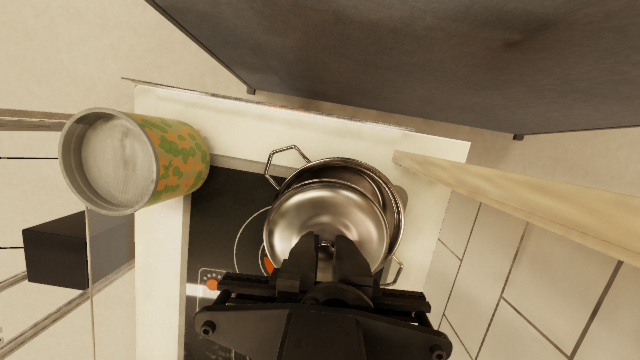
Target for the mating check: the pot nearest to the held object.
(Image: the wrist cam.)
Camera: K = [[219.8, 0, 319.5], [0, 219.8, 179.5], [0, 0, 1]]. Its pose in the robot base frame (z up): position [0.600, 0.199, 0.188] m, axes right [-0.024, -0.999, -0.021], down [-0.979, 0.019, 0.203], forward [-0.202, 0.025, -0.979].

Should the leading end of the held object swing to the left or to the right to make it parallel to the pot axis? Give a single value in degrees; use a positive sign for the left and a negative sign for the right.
1
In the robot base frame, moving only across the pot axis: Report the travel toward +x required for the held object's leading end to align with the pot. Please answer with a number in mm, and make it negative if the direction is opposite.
8.3
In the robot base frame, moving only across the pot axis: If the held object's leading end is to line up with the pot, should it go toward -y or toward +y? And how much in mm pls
8.5 mm -y
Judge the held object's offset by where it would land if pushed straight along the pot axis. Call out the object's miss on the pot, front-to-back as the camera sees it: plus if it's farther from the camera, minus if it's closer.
+7.9 mm
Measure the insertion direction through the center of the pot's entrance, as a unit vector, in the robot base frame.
[0.00, 0.00, -1.00]
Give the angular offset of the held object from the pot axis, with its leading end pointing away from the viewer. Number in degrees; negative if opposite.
-3
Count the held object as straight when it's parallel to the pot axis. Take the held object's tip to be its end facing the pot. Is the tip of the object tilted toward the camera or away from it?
toward
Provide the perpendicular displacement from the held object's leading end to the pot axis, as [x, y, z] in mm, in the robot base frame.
[8.3, -8.5, 0.0]
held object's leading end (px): [325, 239]
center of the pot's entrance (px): [336, 224]
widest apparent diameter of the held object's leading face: 126 px
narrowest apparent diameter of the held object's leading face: 112 px
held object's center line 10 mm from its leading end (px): [325, 246]
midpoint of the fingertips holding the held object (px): [325, 250]
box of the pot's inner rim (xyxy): [274, 162, 400, 280]
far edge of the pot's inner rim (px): [340, 280]
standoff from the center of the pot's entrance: 5.8 mm
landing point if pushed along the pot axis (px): [325, 235]
